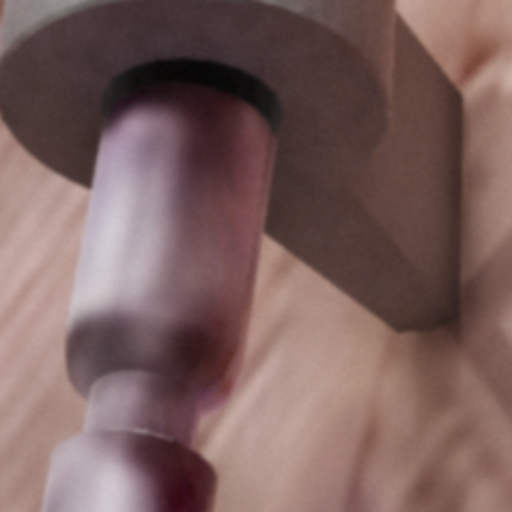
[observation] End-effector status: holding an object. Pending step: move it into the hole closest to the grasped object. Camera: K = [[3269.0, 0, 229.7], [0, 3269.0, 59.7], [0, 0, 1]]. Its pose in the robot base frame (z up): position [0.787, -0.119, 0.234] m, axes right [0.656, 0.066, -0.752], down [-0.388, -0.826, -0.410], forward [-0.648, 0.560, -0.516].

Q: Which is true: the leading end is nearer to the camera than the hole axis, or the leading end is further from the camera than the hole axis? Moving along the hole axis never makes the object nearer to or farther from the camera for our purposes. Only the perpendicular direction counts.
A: Nearer
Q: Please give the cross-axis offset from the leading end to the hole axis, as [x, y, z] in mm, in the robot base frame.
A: [-1.5, 0.0, -1.0]
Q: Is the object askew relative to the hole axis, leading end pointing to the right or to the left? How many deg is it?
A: Right, 4°
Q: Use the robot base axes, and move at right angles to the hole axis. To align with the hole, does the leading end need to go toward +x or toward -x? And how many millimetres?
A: -x, 2 mm
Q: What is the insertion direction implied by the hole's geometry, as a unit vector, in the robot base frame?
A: [0.00, 1.00, 0.00]
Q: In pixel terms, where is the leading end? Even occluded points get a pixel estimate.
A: (191, 128)
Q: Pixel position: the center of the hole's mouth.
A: (191, 110)
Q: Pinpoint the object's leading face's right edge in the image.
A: (277, 141)
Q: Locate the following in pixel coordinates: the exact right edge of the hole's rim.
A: (283, 117)
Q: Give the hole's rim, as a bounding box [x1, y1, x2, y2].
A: [101, 59, 281, 158]
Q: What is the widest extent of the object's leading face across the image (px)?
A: 173 px
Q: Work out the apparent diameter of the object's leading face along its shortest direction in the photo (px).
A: 95 px
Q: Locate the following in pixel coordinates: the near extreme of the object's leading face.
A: (195, 80)
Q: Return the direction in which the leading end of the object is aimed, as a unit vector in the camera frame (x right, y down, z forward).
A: [0.13, -0.81, 0.57]
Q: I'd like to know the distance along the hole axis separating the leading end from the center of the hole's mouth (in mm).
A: 4 mm
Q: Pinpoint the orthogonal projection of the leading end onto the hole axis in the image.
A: (189, 138)
